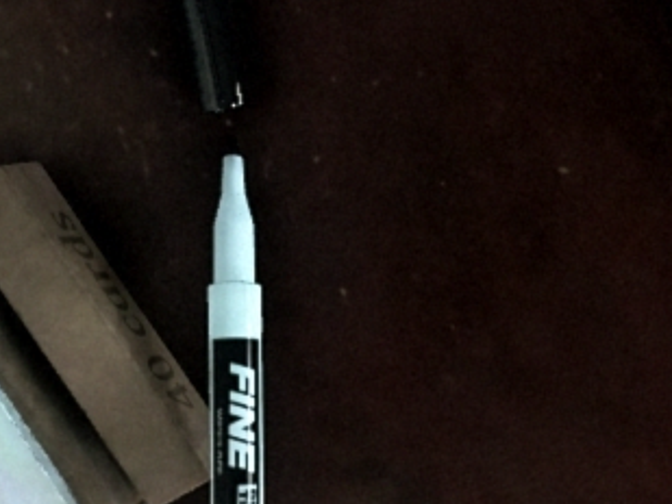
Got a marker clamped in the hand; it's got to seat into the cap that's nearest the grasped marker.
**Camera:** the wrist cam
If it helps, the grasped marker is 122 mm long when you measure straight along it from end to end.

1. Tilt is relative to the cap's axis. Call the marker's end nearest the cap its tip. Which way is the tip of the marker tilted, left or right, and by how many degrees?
Right, 10 degrees
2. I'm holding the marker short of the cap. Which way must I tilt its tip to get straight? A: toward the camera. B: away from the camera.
A
